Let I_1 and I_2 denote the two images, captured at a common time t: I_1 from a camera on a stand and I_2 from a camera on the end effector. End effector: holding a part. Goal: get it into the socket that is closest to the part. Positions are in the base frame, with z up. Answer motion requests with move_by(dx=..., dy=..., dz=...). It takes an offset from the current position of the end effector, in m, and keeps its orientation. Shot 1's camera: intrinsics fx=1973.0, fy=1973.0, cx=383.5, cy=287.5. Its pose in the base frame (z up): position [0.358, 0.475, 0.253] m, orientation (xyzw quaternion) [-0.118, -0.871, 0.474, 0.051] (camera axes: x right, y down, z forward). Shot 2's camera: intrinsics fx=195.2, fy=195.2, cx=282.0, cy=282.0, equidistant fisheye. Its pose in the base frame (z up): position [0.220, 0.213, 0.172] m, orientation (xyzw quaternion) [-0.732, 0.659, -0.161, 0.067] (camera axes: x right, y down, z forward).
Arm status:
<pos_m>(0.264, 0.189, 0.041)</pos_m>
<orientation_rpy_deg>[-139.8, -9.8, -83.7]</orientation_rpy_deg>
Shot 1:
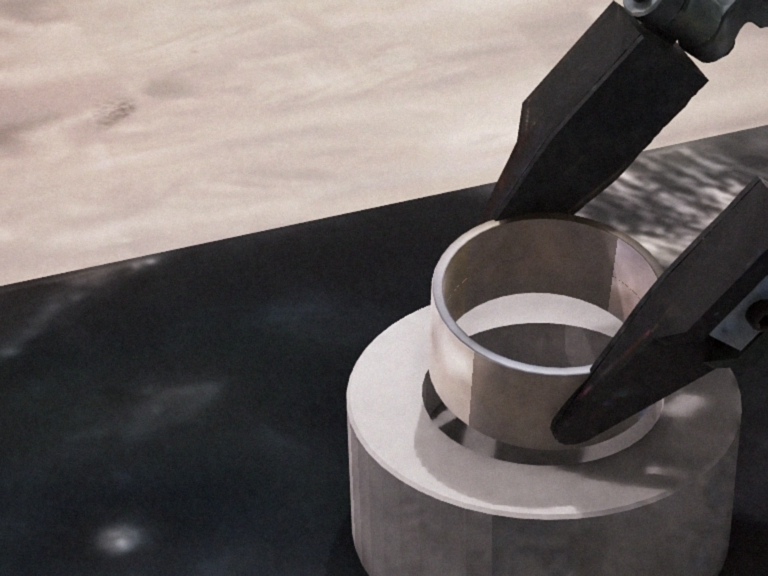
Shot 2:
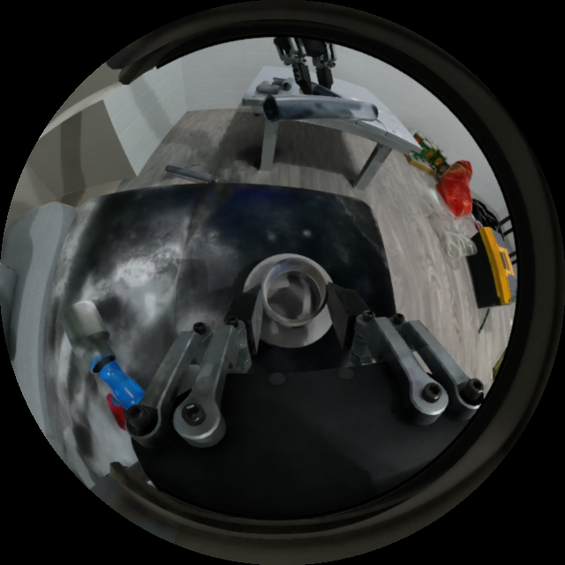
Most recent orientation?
[-139.8, -9.8, -83.7]
